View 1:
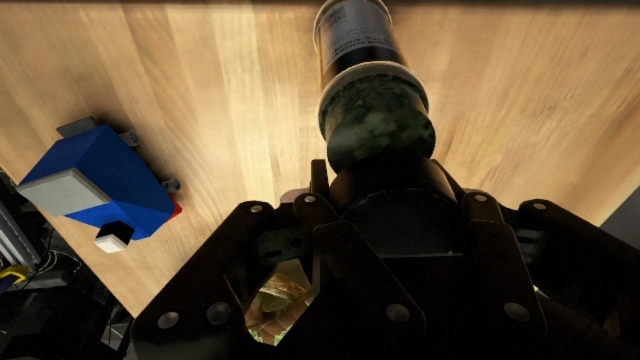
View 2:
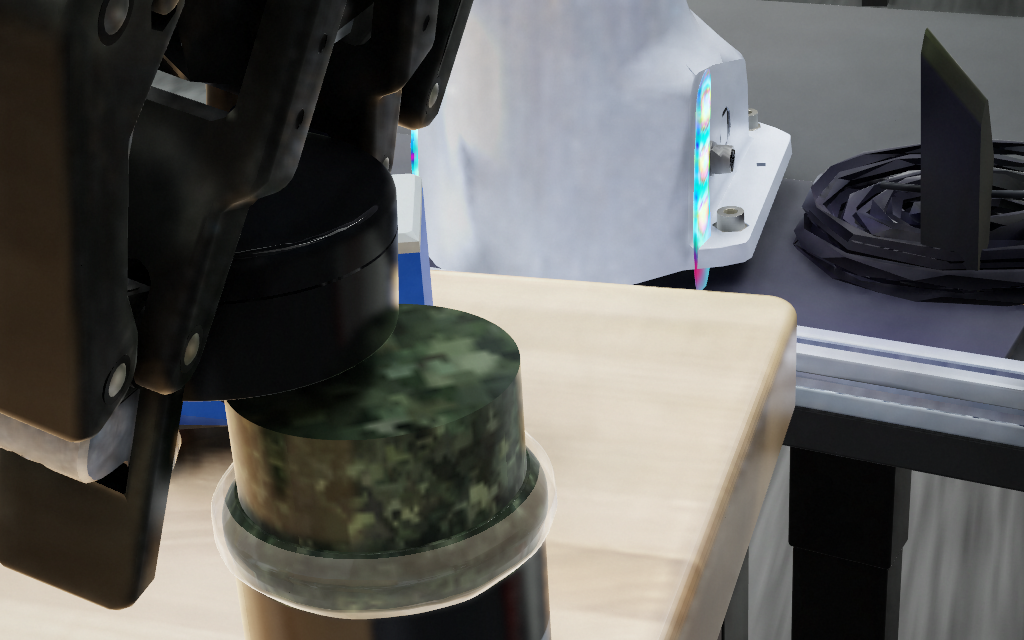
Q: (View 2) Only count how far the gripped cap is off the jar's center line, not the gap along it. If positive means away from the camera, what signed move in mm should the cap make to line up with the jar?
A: -5.9 mm
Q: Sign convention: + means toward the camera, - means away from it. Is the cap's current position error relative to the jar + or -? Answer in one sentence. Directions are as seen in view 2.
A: The error is -.
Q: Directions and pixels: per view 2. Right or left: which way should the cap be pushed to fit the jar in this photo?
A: It should be pushed to the right.
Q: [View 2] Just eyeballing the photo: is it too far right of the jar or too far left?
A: It's too far left.
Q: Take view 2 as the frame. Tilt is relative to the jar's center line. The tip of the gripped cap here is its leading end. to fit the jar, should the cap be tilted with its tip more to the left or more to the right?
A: right
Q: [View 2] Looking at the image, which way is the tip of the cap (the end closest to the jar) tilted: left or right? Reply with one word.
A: left
